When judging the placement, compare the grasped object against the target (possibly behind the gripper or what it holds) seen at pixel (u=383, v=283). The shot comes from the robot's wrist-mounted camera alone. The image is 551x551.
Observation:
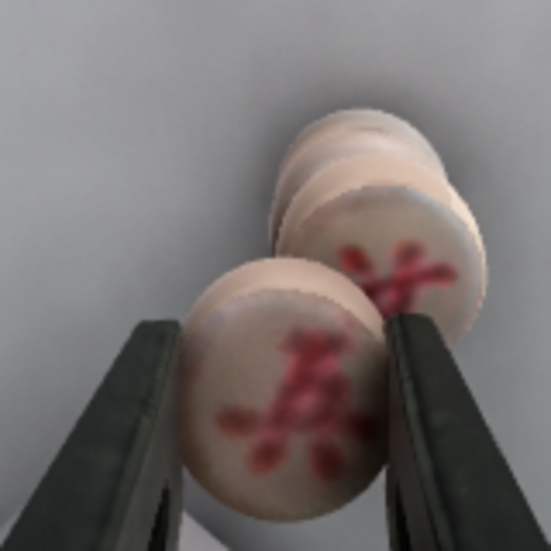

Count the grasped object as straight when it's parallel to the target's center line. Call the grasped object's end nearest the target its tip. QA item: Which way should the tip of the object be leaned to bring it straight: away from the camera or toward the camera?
The tip should be leaned 10° toward the camera.
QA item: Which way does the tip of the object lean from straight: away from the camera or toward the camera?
The tip leans 10° away from the camera.
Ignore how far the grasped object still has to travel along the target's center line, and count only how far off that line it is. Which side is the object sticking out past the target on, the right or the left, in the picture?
left
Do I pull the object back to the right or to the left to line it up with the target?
right
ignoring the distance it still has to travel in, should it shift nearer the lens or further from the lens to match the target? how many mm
nearer the lens, 7.0 mm
